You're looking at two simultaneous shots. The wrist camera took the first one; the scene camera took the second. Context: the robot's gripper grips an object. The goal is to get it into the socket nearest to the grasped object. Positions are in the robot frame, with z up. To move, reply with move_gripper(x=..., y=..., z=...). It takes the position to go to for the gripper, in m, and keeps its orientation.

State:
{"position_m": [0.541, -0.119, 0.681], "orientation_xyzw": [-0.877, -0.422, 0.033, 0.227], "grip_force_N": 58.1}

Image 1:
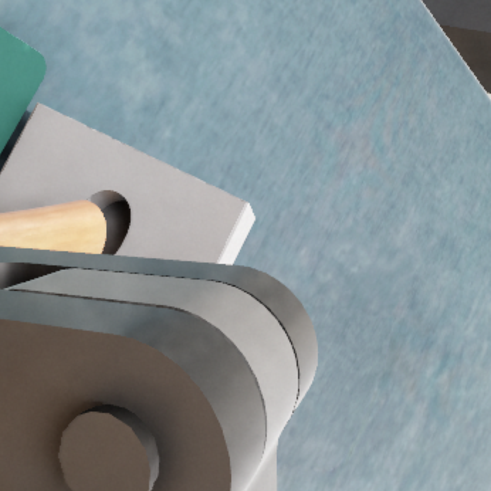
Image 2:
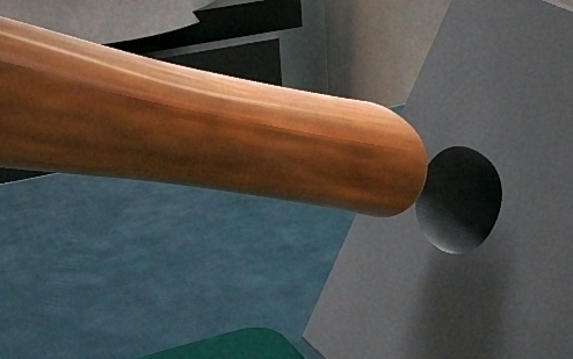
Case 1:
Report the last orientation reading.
[-0.877, -0.422, 0.033, 0.227]
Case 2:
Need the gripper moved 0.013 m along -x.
move_gripper(x=0.528, y=-0.119, z=0.681)
